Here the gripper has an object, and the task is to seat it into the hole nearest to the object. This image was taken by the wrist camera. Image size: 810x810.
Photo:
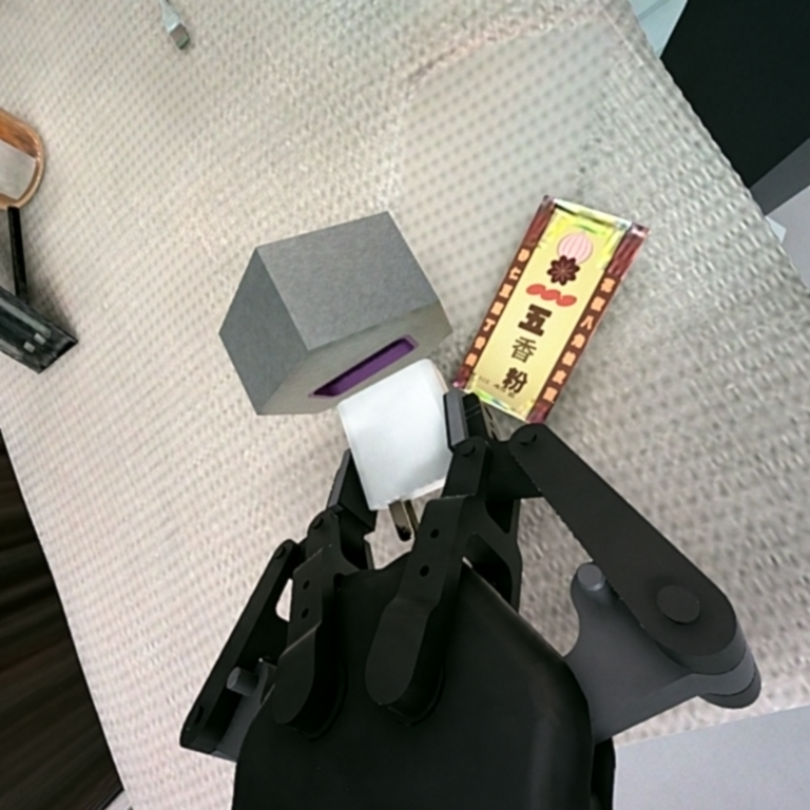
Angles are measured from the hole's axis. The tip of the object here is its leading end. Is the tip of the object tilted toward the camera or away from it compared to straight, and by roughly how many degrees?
Away from the camera, 14°
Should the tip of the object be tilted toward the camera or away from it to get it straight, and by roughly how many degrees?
Toward the camera, 14°
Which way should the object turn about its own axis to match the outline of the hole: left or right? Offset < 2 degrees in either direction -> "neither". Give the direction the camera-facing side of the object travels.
neither
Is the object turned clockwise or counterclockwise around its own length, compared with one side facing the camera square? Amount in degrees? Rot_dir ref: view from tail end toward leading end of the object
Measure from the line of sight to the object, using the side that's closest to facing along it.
14 degrees counterclockwise
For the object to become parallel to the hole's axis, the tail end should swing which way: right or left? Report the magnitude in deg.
7 degrees right
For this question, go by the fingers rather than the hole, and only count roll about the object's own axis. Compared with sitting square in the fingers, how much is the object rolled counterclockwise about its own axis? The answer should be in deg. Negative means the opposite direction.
-10
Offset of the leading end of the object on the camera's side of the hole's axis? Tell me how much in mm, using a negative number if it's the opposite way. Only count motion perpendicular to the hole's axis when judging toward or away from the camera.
0
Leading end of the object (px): (390, 389)
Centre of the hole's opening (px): (365, 370)
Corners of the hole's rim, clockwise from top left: (308, 394), (402, 336), (416, 348), (336, 396)
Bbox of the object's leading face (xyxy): [333, 355, 442, 417]
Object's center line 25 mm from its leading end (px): (408, 435)
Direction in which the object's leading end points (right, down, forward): [-0.34, -0.87, 0.36]
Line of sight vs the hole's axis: 74 degrees
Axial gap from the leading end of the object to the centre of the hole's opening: 14 mm
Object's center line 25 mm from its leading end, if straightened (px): (414, 434)
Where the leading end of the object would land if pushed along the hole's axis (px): (376, 364)
